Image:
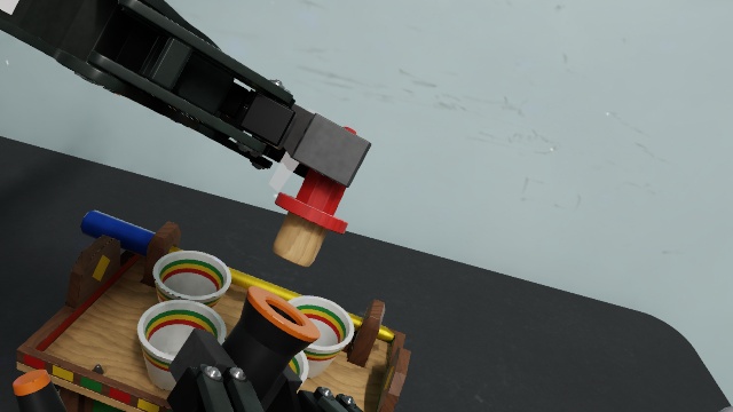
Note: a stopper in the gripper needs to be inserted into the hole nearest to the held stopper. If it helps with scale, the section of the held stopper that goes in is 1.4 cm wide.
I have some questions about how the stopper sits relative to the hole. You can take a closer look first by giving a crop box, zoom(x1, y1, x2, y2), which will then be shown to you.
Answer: zoom(150, 140, 400, 390)
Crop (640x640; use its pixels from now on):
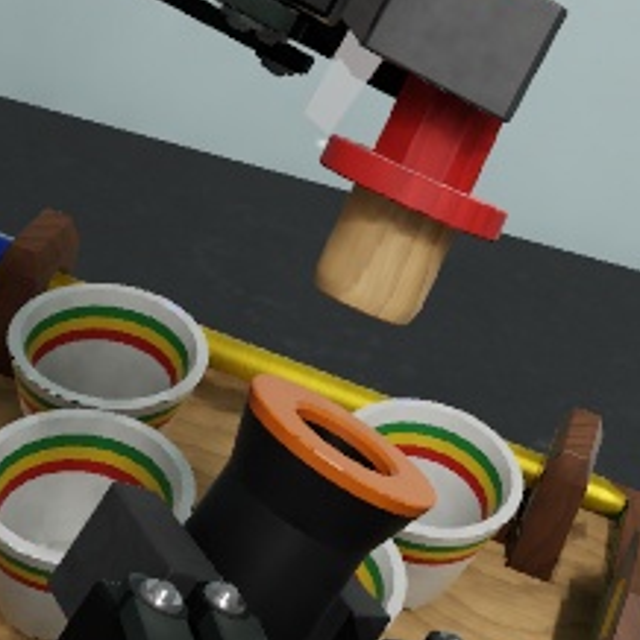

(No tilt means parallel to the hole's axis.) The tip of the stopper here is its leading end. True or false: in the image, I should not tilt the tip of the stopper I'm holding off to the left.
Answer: False

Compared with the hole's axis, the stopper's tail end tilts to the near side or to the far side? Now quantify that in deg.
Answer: far side, 1°

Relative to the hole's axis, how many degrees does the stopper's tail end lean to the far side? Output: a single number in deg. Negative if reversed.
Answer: 1

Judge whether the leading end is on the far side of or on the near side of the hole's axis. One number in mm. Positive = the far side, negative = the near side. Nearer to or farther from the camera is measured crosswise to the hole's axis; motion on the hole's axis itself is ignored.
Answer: -1.7

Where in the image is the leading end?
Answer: (360, 305)

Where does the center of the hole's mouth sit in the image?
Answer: (346, 438)

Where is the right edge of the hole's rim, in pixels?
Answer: (395, 472)

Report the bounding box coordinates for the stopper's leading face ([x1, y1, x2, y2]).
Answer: [310, 282, 409, 327]

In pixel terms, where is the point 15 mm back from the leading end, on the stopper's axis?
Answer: (411, 195)

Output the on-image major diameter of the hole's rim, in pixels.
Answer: 118 px

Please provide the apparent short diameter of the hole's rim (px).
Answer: 27 px

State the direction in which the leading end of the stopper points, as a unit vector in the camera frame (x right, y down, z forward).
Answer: [-0.42, 0.91, -0.01]

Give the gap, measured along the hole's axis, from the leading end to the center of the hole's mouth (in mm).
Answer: 15.0 mm

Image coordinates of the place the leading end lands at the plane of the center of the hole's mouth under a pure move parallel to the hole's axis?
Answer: (290, 404)

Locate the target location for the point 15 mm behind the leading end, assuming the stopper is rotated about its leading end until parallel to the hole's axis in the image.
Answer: (429, 205)
